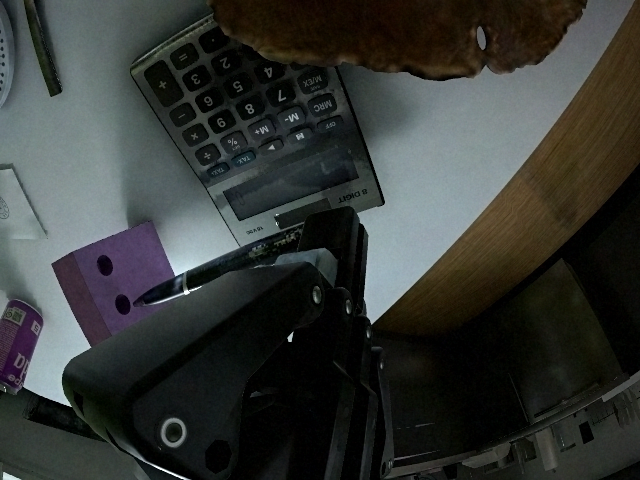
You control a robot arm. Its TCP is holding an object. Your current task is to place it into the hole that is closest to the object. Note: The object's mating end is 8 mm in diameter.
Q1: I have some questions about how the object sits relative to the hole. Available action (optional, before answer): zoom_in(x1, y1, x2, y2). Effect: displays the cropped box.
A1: zoom_in(80, 240, 180, 340)
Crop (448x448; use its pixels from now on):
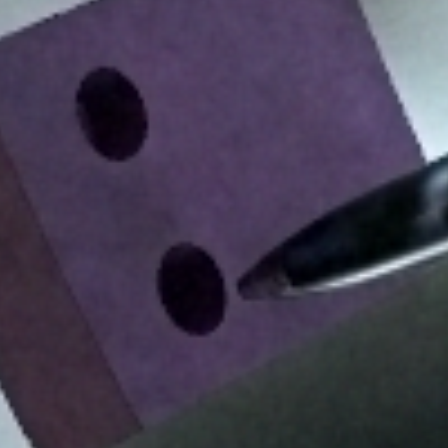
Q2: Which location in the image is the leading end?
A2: x=245, y=288
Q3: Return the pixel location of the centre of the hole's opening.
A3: x=192, y=289
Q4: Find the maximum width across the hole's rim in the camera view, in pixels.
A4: 95
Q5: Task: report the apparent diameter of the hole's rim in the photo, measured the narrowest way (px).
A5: 66
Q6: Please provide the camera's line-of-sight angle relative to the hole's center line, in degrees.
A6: 42
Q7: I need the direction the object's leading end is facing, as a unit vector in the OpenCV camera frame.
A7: [-0.90, 0.34, 0.28]
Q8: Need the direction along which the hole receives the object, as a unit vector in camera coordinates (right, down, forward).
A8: [-0.94, 0.29, 0.18]
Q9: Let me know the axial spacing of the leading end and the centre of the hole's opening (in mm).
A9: 11.4
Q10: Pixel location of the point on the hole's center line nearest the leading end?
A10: x=242, y=274
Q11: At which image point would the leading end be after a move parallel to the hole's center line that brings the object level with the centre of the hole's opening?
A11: x=195, y=302
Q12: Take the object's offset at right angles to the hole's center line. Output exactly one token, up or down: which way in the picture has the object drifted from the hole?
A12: down
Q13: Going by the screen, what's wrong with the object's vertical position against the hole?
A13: It's low
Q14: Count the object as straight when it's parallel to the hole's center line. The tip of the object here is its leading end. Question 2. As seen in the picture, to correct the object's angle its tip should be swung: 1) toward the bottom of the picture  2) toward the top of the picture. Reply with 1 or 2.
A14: 2
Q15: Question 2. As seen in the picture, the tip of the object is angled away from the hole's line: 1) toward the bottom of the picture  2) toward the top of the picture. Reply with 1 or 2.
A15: 1
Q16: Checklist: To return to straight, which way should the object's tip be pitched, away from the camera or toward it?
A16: The tip should be pitched 6° toward the camera.
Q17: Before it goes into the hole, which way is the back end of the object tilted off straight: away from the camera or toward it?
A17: The back end is tilted 6° toward the camera.
